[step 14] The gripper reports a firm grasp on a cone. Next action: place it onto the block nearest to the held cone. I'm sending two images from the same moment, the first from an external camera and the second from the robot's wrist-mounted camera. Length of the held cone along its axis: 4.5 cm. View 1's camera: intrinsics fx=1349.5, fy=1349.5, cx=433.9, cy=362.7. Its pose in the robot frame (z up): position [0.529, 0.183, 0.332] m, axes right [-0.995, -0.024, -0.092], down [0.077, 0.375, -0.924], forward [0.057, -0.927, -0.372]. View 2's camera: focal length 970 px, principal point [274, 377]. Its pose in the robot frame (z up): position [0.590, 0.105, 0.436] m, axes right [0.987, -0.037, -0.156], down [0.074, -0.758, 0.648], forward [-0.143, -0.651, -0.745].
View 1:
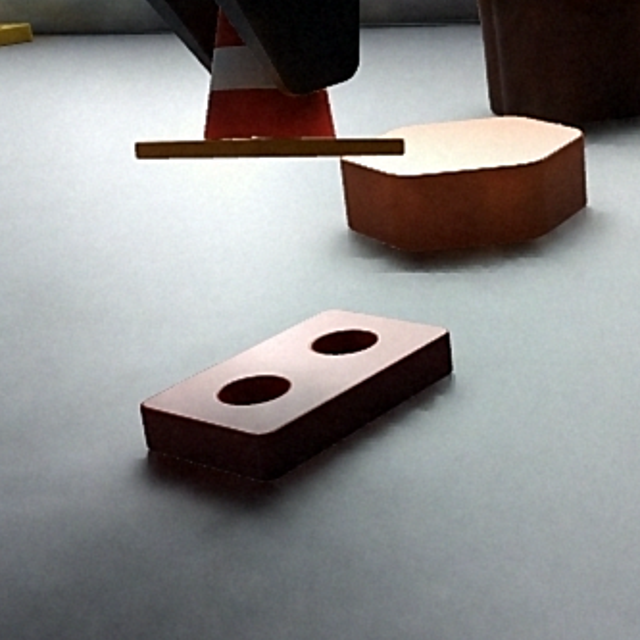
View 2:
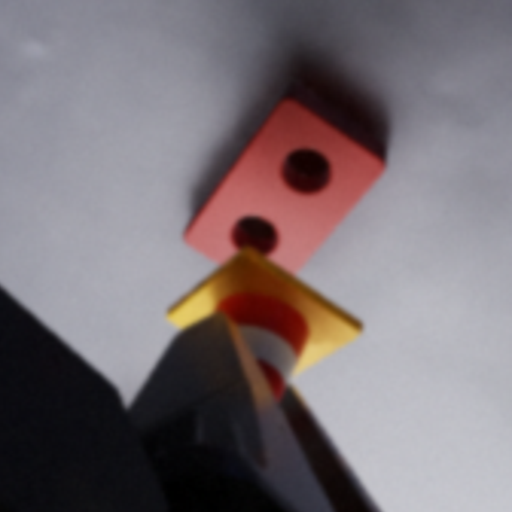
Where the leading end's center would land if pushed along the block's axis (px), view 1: [297, 348]
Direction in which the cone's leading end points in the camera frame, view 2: [0.21, -0.80, 0.57]

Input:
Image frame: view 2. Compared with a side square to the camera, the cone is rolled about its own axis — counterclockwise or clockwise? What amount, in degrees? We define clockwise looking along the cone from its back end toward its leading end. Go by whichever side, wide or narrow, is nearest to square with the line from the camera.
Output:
Clockwise, 26 degrees
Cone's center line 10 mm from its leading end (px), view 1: [268, 86]
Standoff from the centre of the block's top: 29.5 mm

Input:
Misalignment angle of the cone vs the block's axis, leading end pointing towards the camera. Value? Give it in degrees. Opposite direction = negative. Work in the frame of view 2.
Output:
+14

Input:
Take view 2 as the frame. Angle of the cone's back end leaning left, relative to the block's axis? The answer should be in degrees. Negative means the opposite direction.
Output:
0
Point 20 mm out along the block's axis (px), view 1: [281, 234]
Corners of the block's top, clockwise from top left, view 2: [283, 92], [390, 164], [276, 300], [179, 241]
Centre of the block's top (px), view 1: [300, 364]
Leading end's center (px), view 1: [270, 157]
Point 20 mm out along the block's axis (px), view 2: [264, 257]
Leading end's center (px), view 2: [264, 315]
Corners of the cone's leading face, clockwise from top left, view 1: [131, 159], [282, 157], [408, 155], [256, 158]

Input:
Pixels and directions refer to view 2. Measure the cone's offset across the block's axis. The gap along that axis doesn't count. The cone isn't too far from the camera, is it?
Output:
Yes, it is.
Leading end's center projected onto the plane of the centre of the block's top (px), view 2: [286, 233]
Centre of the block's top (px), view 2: [279, 205]

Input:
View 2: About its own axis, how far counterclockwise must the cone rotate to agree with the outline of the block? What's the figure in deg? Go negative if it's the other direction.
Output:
+7

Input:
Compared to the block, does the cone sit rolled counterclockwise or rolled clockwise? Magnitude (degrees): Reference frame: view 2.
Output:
Clockwise, 7 degrees
